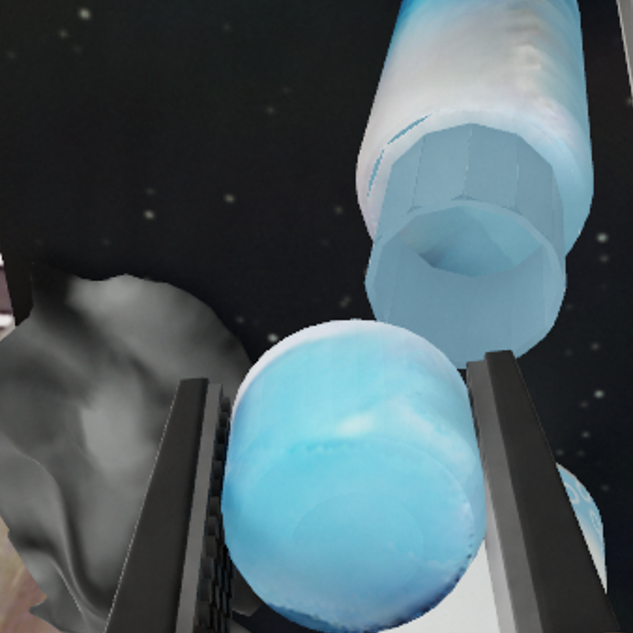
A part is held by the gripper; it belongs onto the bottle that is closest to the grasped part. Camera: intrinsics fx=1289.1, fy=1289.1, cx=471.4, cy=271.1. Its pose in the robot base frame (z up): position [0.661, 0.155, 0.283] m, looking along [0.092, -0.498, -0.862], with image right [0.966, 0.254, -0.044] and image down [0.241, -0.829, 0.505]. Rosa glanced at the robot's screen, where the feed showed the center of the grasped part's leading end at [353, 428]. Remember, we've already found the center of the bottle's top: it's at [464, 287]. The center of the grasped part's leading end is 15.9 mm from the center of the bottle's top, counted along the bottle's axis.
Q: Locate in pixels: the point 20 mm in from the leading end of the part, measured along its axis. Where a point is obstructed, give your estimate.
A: [355, 498]
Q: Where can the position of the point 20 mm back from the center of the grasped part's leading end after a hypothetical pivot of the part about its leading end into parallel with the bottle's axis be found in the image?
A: [336, 511]
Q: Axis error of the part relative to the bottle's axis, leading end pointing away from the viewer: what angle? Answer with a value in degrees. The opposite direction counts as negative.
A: 8
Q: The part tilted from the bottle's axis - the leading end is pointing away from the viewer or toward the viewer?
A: Away
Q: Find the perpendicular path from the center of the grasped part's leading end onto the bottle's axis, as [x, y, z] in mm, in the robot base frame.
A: [12.1, 21.1, 0.0]
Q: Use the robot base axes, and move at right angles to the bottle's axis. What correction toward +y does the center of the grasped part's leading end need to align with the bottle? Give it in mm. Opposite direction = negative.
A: 21
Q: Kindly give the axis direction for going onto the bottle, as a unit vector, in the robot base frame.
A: [0.00, 0.00, -1.00]
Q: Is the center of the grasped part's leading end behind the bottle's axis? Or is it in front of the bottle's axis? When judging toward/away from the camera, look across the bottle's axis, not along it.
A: Behind
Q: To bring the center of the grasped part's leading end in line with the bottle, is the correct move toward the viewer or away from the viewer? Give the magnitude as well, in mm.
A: 20 mm toward
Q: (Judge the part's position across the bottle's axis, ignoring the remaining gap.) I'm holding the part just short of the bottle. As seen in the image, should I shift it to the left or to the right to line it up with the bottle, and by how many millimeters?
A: To the right, 14 mm
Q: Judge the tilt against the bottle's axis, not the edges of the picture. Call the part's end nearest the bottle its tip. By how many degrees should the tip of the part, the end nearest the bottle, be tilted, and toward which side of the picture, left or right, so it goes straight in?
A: 7° to the right
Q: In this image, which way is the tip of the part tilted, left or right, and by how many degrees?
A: Left, 7 degrees
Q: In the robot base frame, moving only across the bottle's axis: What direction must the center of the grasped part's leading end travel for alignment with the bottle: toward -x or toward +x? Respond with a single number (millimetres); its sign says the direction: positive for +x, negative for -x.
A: 12
